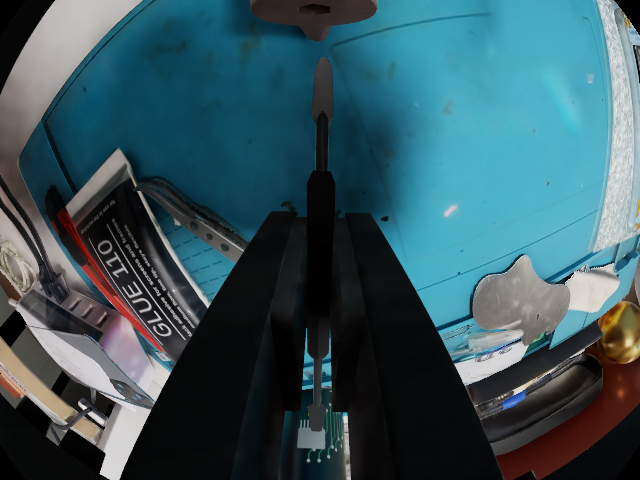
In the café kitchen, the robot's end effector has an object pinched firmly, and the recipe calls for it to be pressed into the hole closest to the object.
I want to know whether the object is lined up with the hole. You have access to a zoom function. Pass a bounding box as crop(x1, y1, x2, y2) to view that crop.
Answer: crop(250, 0, 450, 200)
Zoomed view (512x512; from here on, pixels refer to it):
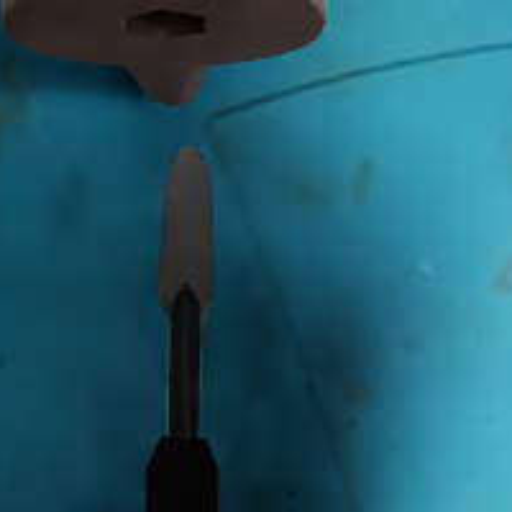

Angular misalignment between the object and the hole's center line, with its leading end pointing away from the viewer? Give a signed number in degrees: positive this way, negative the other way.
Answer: 11
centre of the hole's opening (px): (163, 25)
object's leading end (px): (188, 145)
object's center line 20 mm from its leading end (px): (184, 350)
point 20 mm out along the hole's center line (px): (162, 220)
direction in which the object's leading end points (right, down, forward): [0.02, -0.95, -0.32]

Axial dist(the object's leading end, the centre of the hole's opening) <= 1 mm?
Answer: no
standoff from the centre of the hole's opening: 12.6 mm
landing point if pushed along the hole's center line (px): (189, 26)
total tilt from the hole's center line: 11°
